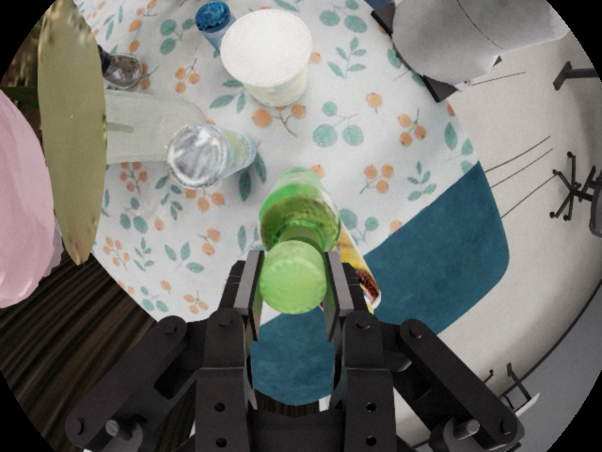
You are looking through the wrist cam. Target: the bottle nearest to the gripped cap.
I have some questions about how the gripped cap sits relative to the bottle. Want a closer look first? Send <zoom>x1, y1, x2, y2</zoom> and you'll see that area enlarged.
<zoom>230, 190, 340, 300</zoom>
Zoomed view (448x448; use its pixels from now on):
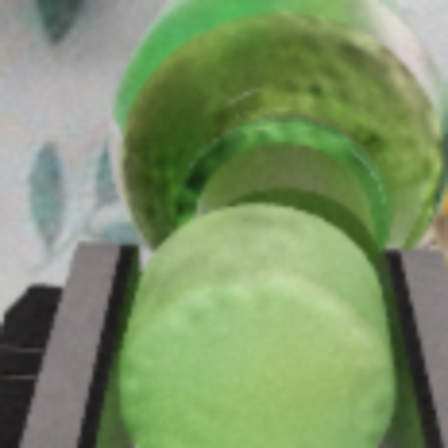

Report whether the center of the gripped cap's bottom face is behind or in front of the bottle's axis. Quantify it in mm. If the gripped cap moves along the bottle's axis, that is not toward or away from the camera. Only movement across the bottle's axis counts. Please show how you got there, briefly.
Leading end at x=259, y=317, bottle at x=284, y=278
Gap along the axis ≈ 14.9 mm
Pushed straight on, it lands at x=261, y=261
Its miss has a component of 17.2 px toward the viewer
Scale that way ≈ 6.67 px/mm
Offset = 17.2 / 6.67 = 2.6 mm
Answer: 2.6 mm in front

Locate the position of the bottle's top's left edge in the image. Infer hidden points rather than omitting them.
x=185, y=277

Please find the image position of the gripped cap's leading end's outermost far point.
x=260, y=417

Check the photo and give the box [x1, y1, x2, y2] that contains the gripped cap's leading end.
[135, 204, 384, 417]

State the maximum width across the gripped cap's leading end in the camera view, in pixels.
249

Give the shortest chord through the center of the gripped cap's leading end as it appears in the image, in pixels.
213

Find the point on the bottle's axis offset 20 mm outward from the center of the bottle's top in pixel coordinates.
x=285, y=359

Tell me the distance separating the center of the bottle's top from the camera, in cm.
12.5 cm

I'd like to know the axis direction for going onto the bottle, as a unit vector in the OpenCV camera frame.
[-0.01, -0.34, 0.94]

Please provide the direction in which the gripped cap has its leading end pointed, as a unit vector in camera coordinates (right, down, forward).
[0.00, -0.33, 0.95]

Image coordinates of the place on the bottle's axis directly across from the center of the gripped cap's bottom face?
x=285, y=336
